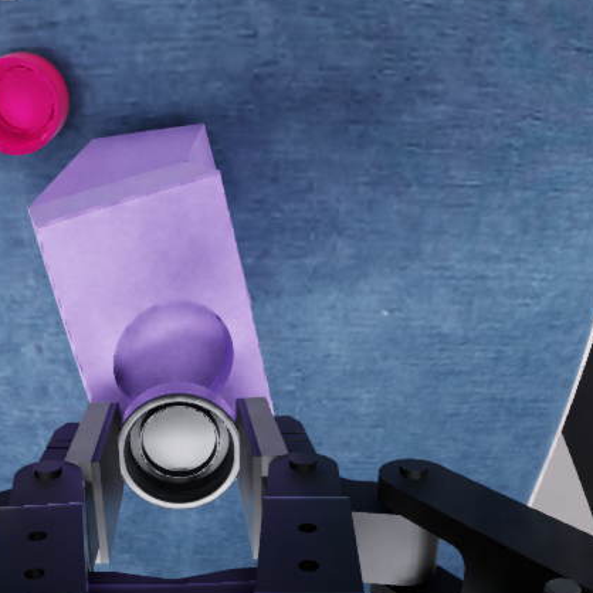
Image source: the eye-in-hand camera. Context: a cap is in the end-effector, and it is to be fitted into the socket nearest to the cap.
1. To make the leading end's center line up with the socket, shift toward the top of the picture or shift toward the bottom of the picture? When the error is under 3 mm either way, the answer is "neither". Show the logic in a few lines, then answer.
Leading end at x=179, y=436, socket at x=174, y=360
Gap along the axis ≈ 4.7 mm
Pushed straight in, it lands at x=174, y=428
Its miss has a component of 67.4 px toward the bottom of the picture
Scale that way ≈ 3.76 px/mm
Offset = 67.4 / 3.76 = 17.9 mm
So: Up
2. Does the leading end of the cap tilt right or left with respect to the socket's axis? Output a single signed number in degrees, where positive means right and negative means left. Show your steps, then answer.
Leading end at x=179, y=436
10 mm back along its center line: x=179, y=453
If it were straight, that would be at x=191, y=455
The difference has a component of 11.5 px left
At about 4.25 px/mm, that's 11.5 / 4.25 = 2.7 mm
Its back end leans asin(2.7 / 10) = 16° that way, so its leading end points right
So: 16
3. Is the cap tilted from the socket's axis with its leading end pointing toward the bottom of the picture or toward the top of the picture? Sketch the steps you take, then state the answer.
Leading end at x=179, y=436
10 mm back along its center line: x=179, y=453
If it were straight, that would be at x=191, y=455
The difference has a component of 3.2 px toward the top of the picture
At about 3.81 px/mm, that's 3.2 / 3.81 = 0.8 mm
Its back end leans asin(0.8 / 10) = 5° that way, so its leading end points toward the bottom of the picture
So: Down
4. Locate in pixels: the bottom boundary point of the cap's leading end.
x=180, y=490
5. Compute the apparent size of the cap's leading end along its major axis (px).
120 px
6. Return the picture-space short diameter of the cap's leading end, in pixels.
110 px
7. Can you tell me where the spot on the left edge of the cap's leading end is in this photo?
x=119, y=438
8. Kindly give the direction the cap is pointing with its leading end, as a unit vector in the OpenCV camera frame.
[-0.05, -0.18, 0.98]
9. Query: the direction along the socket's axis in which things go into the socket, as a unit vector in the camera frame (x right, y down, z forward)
[-0.32, -0.25, 0.91]
